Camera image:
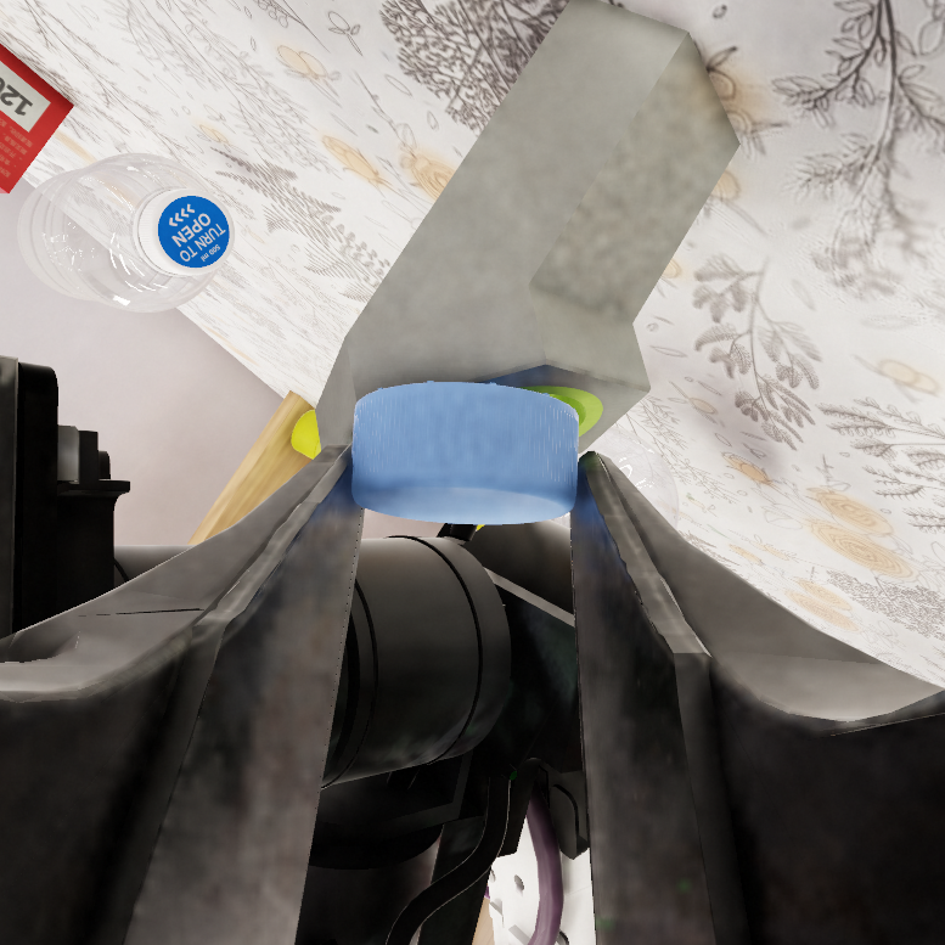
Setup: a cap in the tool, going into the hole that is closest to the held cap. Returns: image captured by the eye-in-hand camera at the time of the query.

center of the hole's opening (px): (485, 435)
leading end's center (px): (467, 413)
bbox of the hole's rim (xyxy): [383, 393, 585, 471]
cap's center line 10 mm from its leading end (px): (464, 480)
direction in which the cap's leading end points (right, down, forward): [0.04, -0.96, 0.28]
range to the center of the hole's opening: 17.1 cm
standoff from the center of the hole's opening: 4 mm
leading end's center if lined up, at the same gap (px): (490, 458)
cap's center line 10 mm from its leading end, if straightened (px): (481, 477)
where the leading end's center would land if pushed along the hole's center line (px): (461, 387)
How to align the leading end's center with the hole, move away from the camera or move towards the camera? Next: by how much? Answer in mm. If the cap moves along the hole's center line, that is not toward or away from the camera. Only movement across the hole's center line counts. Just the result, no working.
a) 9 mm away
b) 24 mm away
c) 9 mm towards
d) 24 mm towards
b
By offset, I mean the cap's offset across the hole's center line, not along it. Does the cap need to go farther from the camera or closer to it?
Farther from the camera, by 24 mm.
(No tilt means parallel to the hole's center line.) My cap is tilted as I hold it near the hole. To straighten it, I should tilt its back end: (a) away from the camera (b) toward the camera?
b
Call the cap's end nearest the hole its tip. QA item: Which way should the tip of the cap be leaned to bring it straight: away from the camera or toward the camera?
The tip should be leaned 4° away from the camera.
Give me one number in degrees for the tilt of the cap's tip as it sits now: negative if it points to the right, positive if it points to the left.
-14°
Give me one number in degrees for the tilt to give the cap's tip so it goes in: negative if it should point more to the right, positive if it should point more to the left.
+14°
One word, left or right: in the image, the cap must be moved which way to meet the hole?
right
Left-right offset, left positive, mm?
2 mm
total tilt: 15°
